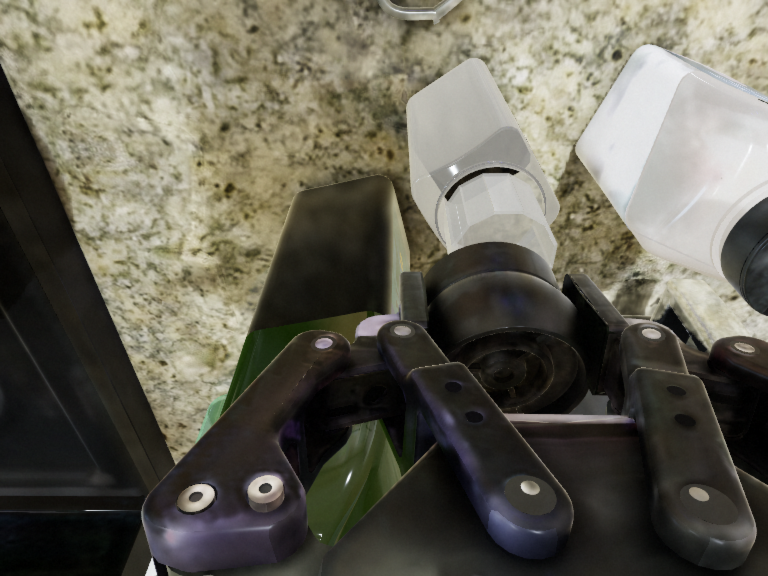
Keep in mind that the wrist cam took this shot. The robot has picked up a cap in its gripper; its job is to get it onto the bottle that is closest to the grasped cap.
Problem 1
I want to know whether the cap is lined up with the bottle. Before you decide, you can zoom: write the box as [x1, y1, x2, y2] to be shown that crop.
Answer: [360, 120, 700, 460]
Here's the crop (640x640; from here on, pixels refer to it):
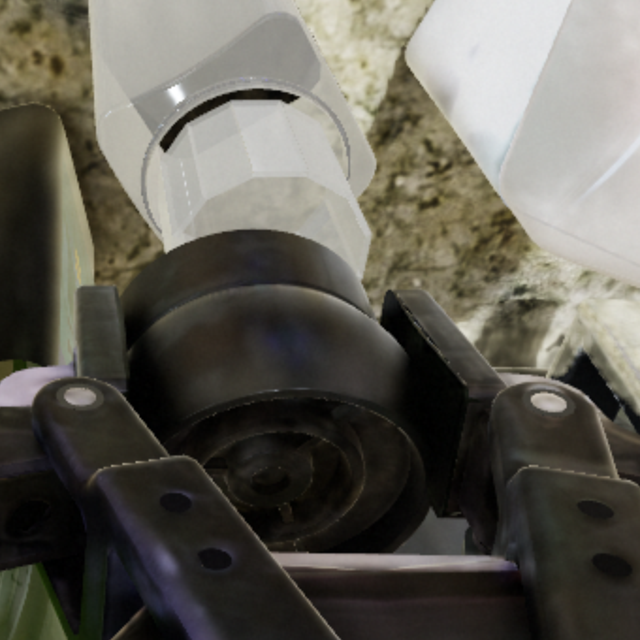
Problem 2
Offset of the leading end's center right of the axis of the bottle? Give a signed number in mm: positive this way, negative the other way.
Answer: -9.6
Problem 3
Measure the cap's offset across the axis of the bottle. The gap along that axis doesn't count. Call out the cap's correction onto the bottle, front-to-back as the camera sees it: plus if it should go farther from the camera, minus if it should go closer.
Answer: +5.3 mm
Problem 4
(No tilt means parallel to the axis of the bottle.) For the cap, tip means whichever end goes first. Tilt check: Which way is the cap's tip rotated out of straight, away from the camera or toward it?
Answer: The tip is rotated 2° toward the camera.
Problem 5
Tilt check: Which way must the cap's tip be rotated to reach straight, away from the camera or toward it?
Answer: The tip must be rotated 2° away from the camera.
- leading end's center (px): (236, 336)
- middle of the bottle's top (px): (268, 257)
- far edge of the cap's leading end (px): (261, 423)
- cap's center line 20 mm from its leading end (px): (255, 414)
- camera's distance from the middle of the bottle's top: 20.7 cm
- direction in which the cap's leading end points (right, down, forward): [0.00, -0.63, 0.78]
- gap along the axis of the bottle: 28.6 mm
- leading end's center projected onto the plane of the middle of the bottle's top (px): (217, 249)
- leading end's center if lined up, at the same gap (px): (294, 344)
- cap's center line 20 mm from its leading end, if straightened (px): (253, 411)
